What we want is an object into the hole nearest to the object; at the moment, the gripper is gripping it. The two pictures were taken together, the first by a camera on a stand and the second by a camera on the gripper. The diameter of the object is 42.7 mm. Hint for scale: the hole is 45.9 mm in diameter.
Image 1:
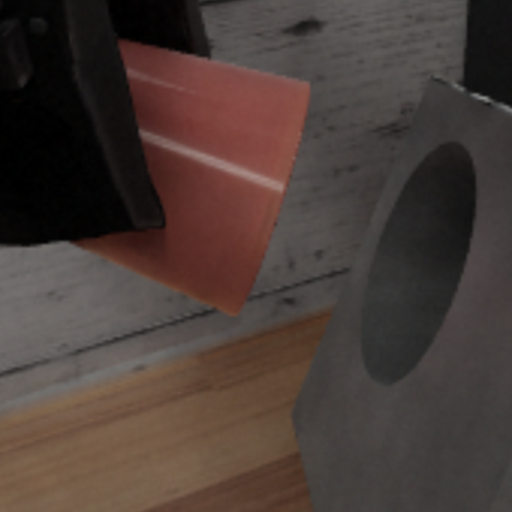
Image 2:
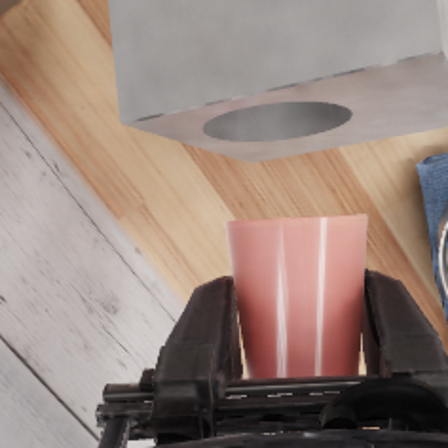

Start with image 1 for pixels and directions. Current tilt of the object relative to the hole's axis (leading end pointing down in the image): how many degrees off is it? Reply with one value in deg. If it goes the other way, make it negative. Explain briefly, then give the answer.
Leading end at (272,196)
20 mm back along its center line: (166,161)
If it were straight, that would be at (168,156)
The difference has a component of 5.2 px down in the image
At about 5.73 px/mm, that's 5.2 / 5.73 = 0.9 mm
Its rear end leans asin(0.9 / 20) = 3° that way, so its leading end points up in the image
Answer: -3

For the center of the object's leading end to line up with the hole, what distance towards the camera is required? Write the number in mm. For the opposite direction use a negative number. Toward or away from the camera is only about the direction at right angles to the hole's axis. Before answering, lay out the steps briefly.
Image 1: leading end at (272,196), hole at (413,258)
Image 2: leading end at (296,217), hole at (277,123)
Let g be the gap along the axis, d the offset away from image 1's camera, and s the offset downward in image 1
s ≈ -1.2 mm
In image 1 it looks 26.6 mm out along the axis: 0.94 g + 0.34 d = 26.6
In image 2 it looks 2.4 mm across the axis (right is positive): -0.83 d + 0.56 s = 2.4
Solving: g = 29.6 mm, d = -3.7 mm
Answer: -3.7

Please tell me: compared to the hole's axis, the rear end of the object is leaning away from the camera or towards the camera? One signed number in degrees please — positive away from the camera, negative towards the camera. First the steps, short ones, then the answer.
If it were straight, the object would be seen about 79° from end-on
It's seen about 85° from end-on
Its rear end leans 85 - 79 = 6° away from the camera, so its leading end points towards the camera
Answer: 6

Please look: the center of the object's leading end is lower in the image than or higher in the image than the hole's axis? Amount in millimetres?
Higher, 1.2 mm
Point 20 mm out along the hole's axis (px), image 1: (315,220)
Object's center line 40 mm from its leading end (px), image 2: (302,349)
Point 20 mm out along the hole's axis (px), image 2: (284,188)
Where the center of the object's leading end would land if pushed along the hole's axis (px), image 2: (285,120)
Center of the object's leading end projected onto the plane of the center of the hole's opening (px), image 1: (422,254)

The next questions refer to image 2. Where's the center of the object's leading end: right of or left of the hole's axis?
Right

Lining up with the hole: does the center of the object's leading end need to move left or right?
Left
